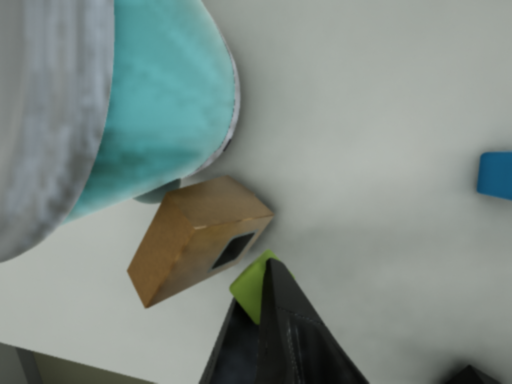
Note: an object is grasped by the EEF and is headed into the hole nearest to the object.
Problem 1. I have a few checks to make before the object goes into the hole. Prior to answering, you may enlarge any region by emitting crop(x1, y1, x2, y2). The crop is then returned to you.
crop(200, 190, 310, 300)
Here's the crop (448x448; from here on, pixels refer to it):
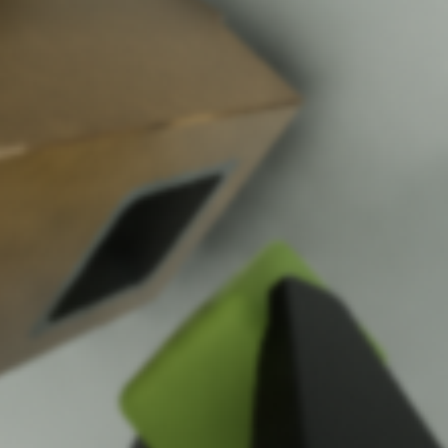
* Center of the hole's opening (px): x=140, y=244
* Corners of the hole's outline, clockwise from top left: x=131, y=198, x=228, y=170, x=148, y=279, x=41, y=327
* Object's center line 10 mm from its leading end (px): x=244, y=363
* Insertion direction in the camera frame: [-0.67, -0.61, 0.42]
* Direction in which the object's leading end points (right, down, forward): [-0.67, -0.71, 0.20]
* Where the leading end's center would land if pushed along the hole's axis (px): x=137, y=235

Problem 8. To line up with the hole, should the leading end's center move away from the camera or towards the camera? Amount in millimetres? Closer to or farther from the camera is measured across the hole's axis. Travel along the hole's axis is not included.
Can't tell exactly from this view: somewhere between 3.0 mm towards and 7.0 mm away. A closer look or another angle would help.

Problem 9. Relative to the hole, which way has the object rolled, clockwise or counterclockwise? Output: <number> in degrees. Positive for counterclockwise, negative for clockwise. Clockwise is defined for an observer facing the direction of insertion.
-5

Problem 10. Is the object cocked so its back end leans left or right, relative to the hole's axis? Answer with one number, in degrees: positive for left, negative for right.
0

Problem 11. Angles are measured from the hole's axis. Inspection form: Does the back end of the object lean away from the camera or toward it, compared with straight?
The back end leans 14° away from the camera.

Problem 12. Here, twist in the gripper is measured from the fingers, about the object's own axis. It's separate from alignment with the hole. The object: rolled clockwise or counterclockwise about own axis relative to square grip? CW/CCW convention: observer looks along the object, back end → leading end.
Clockwise
